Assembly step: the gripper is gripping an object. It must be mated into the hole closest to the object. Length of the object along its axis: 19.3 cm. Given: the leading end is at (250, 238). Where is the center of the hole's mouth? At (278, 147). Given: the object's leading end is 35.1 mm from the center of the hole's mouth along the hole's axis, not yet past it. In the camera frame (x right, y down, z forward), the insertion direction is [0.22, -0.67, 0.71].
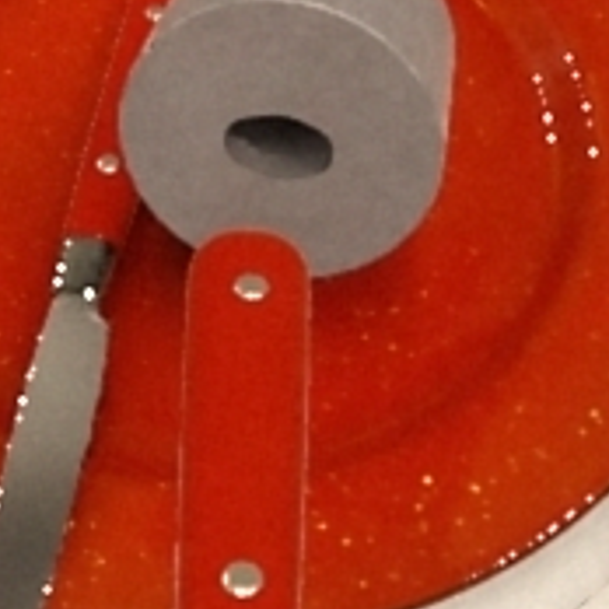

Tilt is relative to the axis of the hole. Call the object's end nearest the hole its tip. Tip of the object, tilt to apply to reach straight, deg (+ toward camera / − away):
-4°
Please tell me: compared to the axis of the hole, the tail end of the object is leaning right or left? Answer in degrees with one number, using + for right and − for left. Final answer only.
10
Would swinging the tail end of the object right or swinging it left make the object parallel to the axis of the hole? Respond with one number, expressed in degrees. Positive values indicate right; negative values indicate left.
-10
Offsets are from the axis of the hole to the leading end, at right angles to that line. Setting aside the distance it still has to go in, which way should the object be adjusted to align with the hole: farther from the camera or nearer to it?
Farther
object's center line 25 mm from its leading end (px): (246, 352)
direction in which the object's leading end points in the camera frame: [0.06, -0.76, 0.65]
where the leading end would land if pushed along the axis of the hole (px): (284, 127)
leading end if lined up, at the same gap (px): (243, 259)
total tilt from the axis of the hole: 11°
